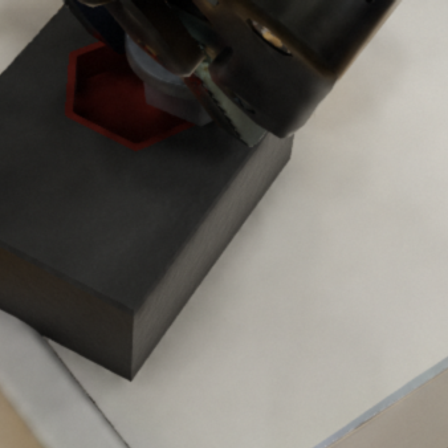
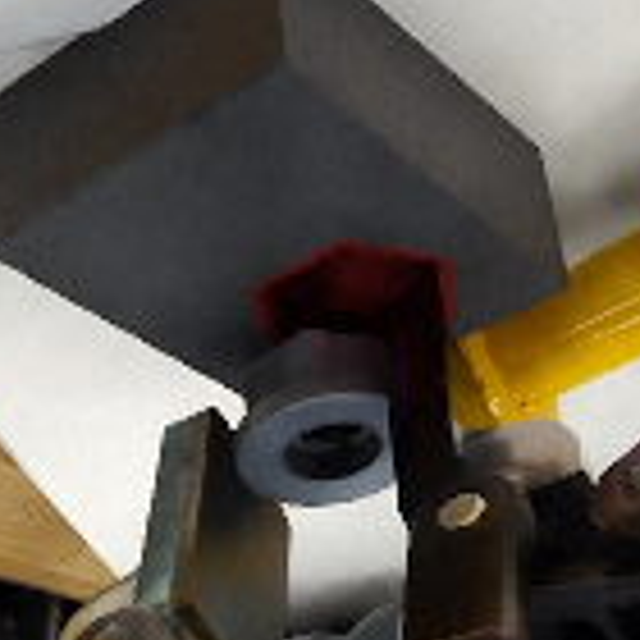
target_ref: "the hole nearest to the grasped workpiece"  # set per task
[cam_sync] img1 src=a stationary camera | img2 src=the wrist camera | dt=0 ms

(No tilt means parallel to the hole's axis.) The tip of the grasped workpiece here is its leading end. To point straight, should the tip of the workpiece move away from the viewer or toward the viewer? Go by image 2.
toward
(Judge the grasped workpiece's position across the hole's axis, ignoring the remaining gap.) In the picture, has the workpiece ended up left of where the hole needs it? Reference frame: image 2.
Yes
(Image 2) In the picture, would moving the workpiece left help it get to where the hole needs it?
No
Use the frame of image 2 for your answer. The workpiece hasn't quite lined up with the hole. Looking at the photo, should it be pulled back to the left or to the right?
It should be pulled back to the right.
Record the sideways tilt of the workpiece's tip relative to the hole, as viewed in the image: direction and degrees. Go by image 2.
Left, 3.8°
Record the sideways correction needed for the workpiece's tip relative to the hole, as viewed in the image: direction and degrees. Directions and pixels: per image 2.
Right, 3.8°
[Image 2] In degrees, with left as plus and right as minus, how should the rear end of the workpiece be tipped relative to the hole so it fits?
+3.8°
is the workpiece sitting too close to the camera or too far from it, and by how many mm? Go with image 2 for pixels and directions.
too far from the camera, 8.9 mm
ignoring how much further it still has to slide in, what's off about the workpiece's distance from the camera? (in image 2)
it's too far
